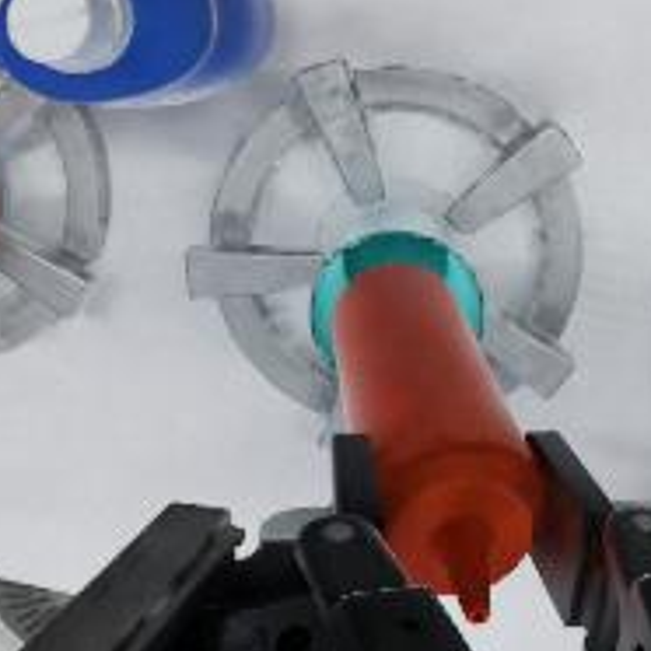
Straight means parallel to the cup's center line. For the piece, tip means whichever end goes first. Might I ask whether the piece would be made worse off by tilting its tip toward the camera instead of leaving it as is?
Yes

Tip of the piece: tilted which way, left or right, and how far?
7° to the left

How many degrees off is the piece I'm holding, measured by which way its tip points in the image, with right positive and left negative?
-7°
